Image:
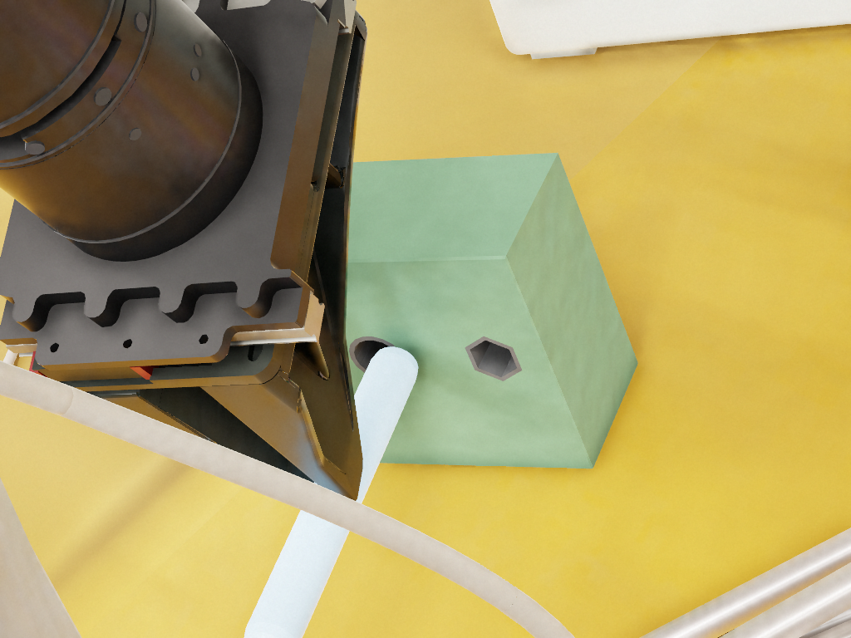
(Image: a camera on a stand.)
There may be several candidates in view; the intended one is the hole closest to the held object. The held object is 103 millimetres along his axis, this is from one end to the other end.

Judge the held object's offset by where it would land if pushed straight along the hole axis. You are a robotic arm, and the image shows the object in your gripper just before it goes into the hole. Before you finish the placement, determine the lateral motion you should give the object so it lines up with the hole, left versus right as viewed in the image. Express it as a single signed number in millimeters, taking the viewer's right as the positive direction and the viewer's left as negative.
-5 mm
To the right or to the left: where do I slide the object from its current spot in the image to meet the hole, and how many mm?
To the left, 5 mm
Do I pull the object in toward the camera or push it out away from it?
Push it out away from the camera, 8 mm.
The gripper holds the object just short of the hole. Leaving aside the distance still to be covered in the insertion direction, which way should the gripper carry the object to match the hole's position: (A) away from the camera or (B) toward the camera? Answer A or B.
A
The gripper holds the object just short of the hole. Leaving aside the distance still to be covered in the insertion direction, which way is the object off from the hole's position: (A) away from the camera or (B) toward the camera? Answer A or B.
B
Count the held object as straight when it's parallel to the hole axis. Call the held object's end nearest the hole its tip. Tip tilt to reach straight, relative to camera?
2° toward the camera.
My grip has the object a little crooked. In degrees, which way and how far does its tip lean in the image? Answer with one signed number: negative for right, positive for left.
3°
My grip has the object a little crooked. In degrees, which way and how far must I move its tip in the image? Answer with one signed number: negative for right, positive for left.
-3°
